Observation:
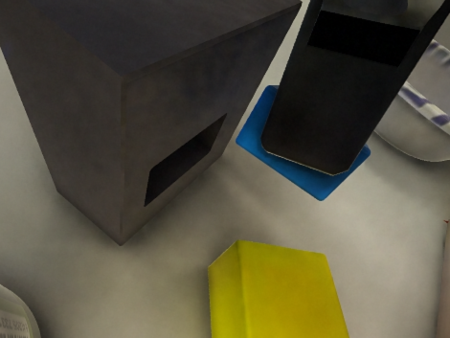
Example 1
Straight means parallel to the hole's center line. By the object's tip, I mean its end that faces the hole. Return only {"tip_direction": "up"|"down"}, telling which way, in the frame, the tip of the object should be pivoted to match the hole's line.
{"tip_direction": "up"}

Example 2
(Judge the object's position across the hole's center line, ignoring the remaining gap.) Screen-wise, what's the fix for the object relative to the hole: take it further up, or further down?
Take it further down on the screen.

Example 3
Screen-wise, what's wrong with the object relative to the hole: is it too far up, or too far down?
It's too far up on the screen.

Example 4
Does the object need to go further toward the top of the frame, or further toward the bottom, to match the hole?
Further toward the bottom
